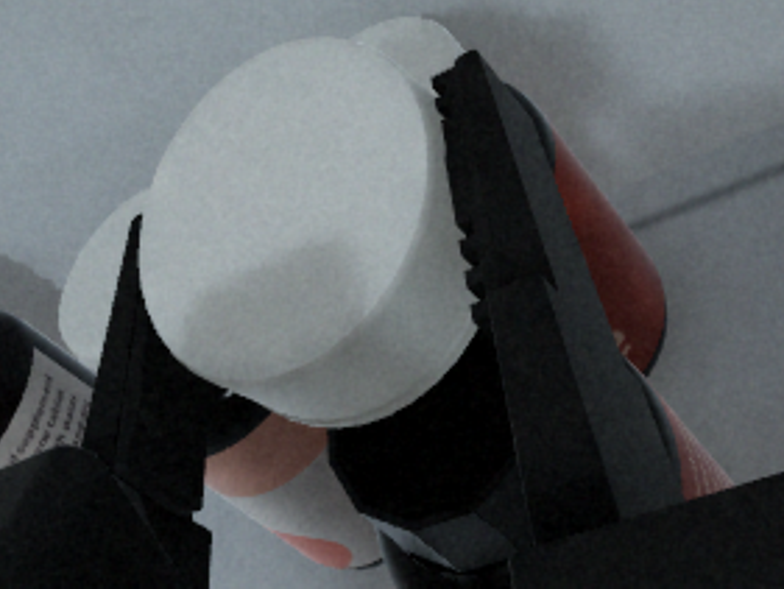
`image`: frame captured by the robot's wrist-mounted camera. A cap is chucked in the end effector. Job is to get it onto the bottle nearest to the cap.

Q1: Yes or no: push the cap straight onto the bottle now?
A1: No. Tilt the cap's back end 8° up in the image and 10° away from the camera, pivoting on its leading end. Shift the cap 8 mm down in the image and 9 mm away from the camera. Then guide it straight on.

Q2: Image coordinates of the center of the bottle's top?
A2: (427, 392)

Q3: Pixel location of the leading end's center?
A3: (348, 241)

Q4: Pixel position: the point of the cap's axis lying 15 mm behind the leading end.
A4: (289, 202)

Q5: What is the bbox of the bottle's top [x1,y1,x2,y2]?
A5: [327, 278, 540, 528]

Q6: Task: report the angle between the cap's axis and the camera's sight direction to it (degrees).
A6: 38°

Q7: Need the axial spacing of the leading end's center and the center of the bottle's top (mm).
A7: 43 mm

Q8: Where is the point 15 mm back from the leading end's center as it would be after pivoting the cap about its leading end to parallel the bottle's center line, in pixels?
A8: (288, 181)
